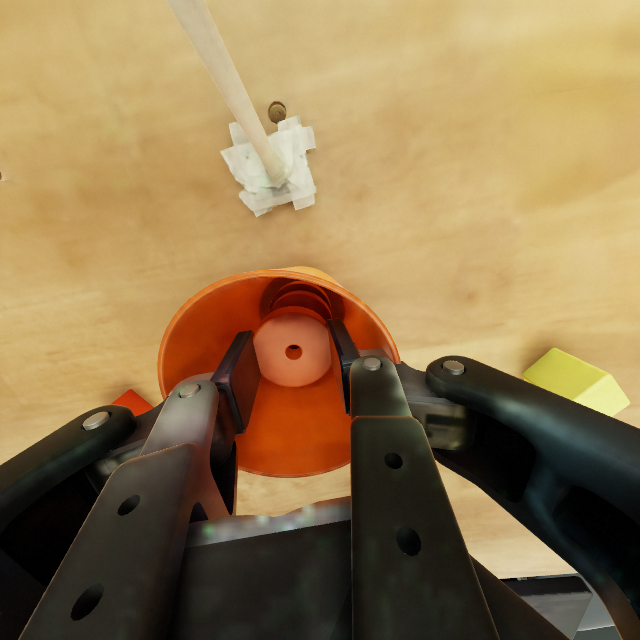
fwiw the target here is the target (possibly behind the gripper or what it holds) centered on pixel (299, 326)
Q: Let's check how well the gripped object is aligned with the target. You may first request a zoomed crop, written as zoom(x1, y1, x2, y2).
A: zoom(240, 270, 390, 420)
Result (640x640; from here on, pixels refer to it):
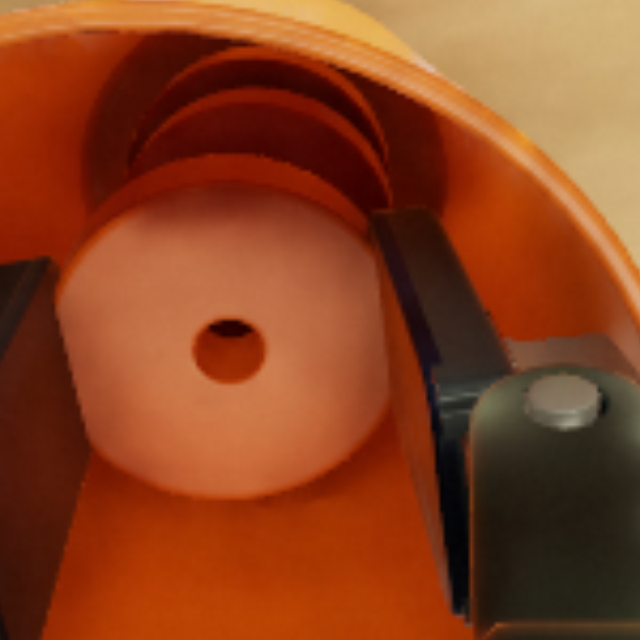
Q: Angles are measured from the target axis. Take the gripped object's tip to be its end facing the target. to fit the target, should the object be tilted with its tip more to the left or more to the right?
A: right
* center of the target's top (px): (254, 241)
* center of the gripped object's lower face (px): (230, 309)
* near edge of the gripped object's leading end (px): (269, 155)
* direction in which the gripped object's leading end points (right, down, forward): [-0.09, -0.36, 0.93]
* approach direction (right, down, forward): [0.01, -0.34, 0.94]
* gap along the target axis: 20.4 mm
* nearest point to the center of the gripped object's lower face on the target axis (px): (237, 309)
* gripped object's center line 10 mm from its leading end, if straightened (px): (219, 351)
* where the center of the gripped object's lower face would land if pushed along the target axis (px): (248, 241)
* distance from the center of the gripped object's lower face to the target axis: 0.7 mm
